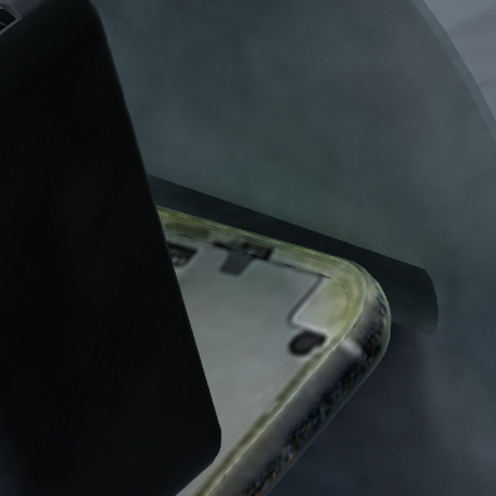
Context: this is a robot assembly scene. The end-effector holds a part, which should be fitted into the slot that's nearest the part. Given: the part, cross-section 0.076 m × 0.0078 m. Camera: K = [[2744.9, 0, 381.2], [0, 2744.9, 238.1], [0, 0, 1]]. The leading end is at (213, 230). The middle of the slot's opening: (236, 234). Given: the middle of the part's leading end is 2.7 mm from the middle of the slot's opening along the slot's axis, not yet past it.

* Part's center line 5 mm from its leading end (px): (191, 254)
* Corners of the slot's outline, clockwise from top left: (56, 142), (434, 272), (441, 339), (66, 202)
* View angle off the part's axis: 63 degrees
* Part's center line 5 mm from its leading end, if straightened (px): (186, 244)
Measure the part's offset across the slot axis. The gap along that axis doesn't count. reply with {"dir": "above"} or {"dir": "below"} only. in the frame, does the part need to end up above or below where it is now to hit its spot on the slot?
{"dir": "below"}
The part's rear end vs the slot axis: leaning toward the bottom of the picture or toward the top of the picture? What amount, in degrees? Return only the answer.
18 degrees down
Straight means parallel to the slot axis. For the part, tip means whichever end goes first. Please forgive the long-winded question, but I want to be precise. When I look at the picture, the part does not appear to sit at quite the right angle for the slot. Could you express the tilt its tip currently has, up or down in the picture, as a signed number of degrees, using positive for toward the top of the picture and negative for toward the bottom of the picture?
+18°
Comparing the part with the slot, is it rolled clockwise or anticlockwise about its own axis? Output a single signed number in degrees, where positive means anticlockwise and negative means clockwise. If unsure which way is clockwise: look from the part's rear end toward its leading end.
-1
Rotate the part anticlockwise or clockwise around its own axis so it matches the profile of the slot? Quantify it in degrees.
1 degree anticlockwise
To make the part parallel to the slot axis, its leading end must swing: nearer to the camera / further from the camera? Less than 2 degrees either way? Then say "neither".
Further
